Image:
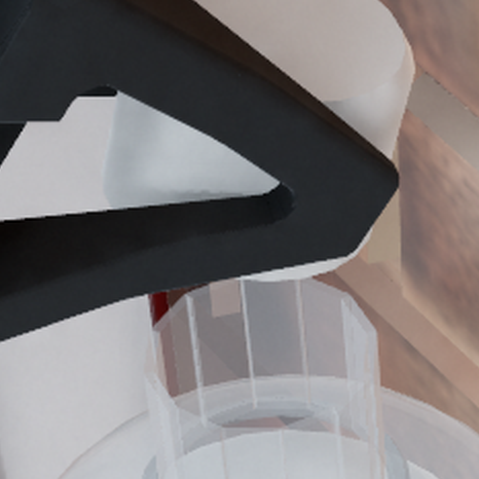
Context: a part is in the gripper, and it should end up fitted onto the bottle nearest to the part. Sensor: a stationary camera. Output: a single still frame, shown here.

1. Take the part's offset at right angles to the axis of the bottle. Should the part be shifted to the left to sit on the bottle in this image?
No

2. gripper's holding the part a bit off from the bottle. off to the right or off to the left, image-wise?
to the left

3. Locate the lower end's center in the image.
[238, 194]

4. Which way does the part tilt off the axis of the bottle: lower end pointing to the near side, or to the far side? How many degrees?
near side, 2°

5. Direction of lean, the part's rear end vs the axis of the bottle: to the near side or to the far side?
far side

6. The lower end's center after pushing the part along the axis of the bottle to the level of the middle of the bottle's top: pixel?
[247, 272]

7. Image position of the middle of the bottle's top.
[260, 351]

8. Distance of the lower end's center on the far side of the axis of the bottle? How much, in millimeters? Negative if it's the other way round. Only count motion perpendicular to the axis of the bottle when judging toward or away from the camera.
16.0

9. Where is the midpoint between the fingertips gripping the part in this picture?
[329, 128]

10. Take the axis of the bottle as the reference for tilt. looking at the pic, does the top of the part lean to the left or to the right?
right

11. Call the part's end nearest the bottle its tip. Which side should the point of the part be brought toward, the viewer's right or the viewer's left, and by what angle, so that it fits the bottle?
The viewer's right, 14°

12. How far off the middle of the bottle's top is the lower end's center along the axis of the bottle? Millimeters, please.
14.7 mm

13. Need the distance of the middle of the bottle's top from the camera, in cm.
47.6 cm
